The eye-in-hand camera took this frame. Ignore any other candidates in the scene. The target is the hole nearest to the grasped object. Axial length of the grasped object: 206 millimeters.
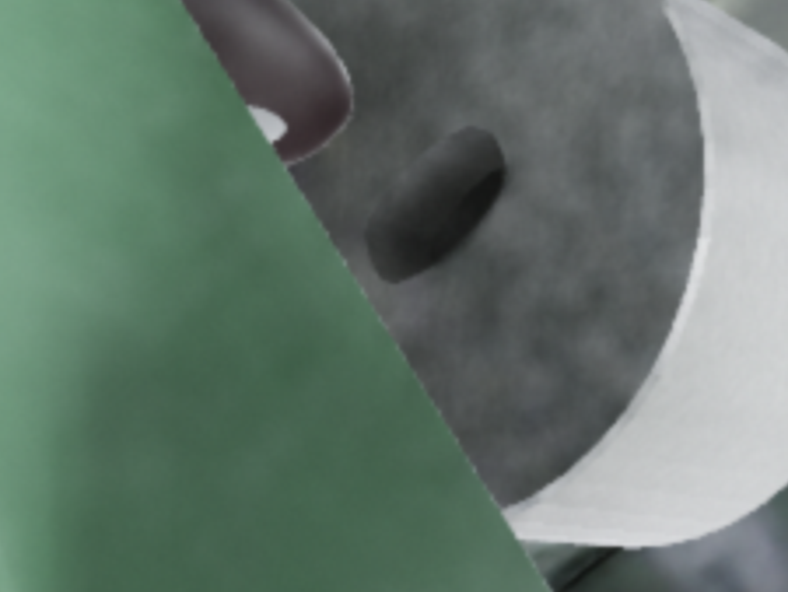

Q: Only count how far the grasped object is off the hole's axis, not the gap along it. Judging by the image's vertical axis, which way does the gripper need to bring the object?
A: Down
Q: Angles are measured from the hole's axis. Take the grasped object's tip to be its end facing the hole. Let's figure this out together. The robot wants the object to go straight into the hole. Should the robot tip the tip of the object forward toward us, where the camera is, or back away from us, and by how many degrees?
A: Back away from us, 5 degrees.
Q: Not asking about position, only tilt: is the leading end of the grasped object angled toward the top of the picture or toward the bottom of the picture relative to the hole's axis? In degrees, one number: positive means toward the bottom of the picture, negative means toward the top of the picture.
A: 2
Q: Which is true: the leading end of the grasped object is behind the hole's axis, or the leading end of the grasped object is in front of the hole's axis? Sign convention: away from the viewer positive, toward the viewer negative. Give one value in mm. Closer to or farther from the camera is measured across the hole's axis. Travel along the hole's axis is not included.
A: -4.6
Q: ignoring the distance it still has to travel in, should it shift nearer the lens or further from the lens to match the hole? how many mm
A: further from the lens, 4.6 mm
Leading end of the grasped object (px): (329, 123)
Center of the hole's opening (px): (432, 204)
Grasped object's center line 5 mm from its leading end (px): (284, 104)
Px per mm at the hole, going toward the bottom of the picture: 10.3
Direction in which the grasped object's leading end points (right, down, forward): [0.74, 0.32, 0.59]
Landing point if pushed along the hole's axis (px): (478, 176)
